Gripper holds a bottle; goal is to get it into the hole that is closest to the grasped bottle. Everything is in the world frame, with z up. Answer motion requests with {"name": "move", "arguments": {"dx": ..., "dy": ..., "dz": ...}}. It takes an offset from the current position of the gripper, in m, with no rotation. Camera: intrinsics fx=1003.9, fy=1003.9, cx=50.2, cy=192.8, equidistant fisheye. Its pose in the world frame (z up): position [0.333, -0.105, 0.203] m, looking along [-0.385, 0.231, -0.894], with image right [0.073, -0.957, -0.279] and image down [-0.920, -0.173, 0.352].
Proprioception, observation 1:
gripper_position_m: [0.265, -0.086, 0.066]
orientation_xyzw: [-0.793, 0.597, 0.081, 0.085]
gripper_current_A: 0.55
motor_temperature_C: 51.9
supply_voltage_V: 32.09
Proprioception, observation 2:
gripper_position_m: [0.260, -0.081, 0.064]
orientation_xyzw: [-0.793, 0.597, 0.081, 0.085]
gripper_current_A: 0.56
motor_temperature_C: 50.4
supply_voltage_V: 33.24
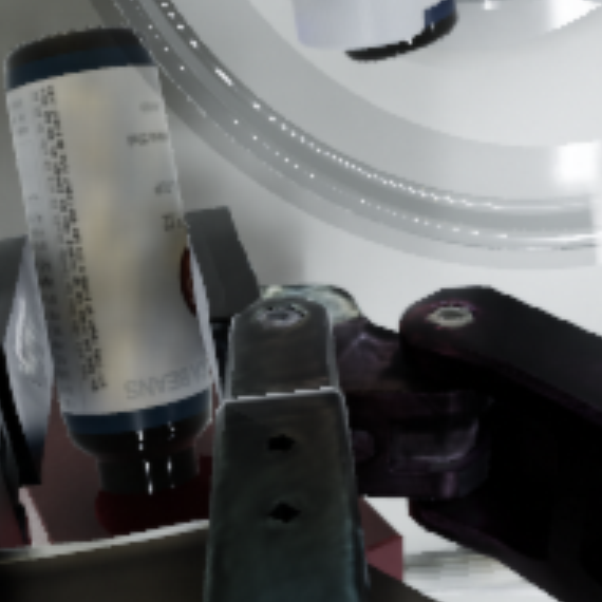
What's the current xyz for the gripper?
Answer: [0.260, -0.081, 0.064]
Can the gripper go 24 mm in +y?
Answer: {"name": "move", "arguments": {"dx": 0.000, "dy": 0.024, "dz": 0.000}}
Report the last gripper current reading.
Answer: 0.56 A
